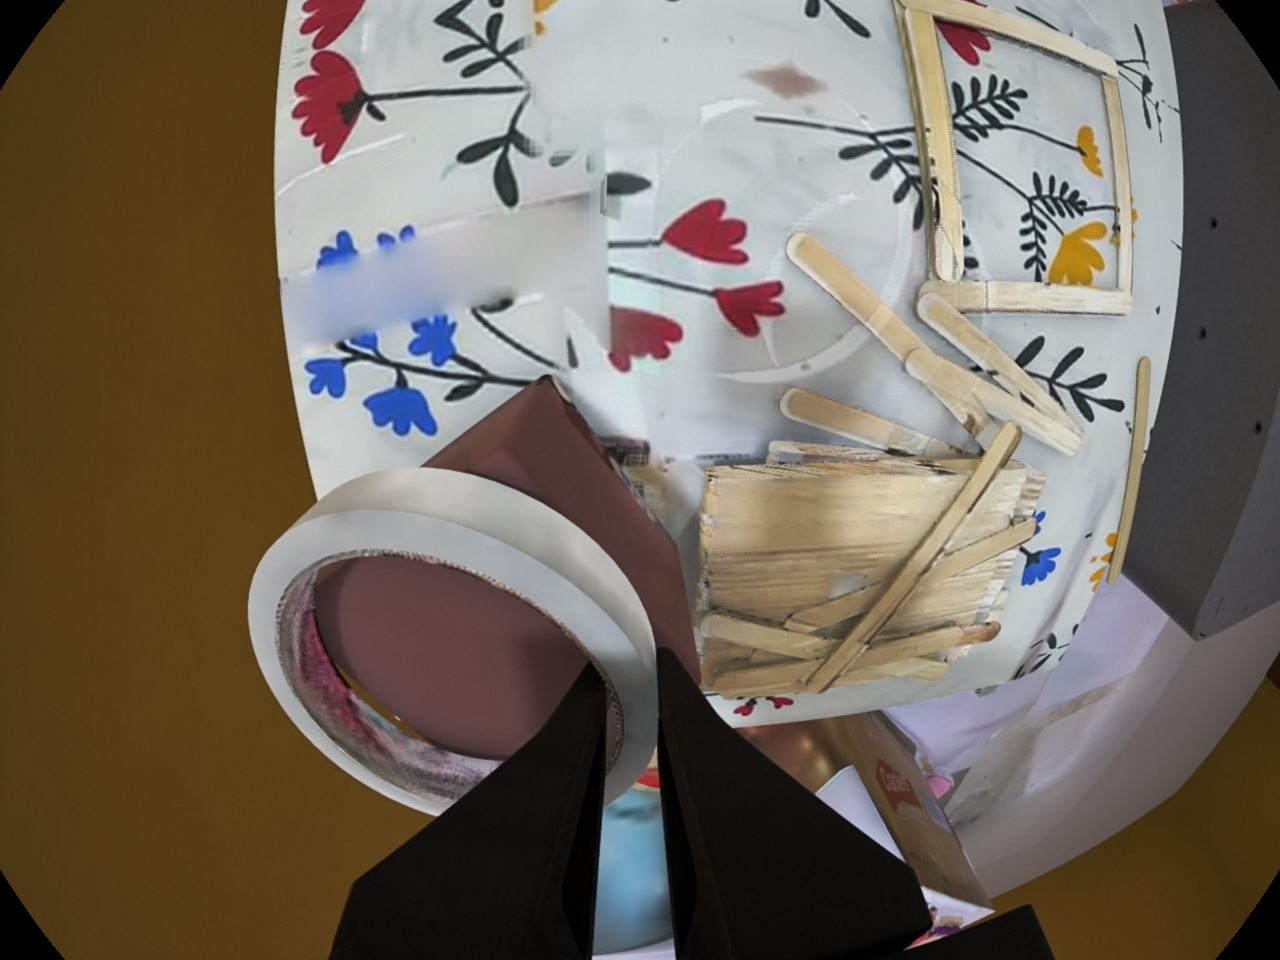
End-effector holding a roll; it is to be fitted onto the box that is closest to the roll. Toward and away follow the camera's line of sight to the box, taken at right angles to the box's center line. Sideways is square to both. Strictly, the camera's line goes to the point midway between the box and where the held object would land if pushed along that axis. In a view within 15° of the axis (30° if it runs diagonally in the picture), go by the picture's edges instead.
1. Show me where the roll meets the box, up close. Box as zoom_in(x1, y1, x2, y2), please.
zoom_in(240, 290, 910, 960)
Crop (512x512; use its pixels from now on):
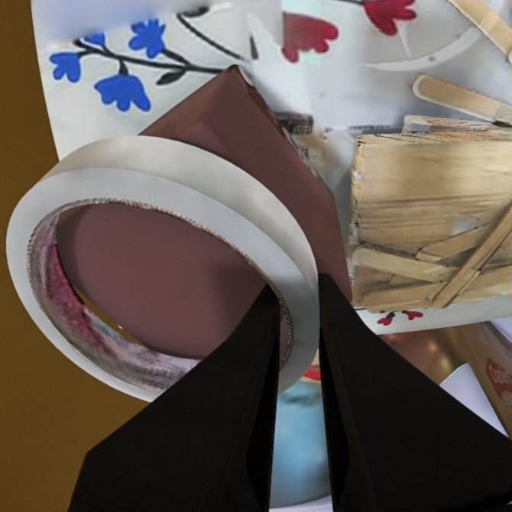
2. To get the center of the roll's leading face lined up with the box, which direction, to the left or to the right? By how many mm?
right, 5.2 mm
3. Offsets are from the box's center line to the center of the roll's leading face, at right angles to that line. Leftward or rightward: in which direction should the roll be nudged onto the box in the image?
Rightward
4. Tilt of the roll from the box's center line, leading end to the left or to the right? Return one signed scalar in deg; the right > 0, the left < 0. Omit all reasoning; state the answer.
1
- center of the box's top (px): (183,284)
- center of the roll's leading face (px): (166,283)
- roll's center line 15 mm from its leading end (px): (153,318)
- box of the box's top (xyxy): [33, 122, 355, 373]
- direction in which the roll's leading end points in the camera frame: [-0.02, -0.40, 0.91]
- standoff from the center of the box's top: 2.5 mm
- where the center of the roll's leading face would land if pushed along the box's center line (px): (168,278)
